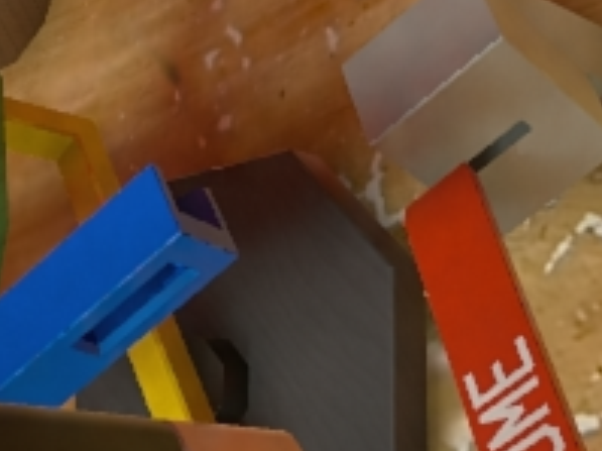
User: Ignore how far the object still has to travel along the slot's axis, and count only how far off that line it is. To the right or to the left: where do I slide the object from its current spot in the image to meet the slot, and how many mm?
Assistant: To the right, 13.1 mm
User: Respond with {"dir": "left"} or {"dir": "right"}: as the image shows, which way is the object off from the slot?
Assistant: {"dir": "left"}
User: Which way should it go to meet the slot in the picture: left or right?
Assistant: Right
